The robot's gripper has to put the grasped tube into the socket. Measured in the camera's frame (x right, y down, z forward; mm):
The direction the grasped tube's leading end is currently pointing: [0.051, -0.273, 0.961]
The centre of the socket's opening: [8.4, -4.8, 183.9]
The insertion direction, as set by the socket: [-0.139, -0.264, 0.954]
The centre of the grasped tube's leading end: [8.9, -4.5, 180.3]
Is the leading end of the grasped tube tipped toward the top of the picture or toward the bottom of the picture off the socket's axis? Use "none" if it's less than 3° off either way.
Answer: none

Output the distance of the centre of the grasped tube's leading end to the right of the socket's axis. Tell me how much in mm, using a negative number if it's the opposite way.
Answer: 0

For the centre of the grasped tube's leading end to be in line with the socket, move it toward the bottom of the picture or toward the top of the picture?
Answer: down

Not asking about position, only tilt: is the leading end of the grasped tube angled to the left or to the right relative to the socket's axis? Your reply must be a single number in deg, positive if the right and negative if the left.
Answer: +11
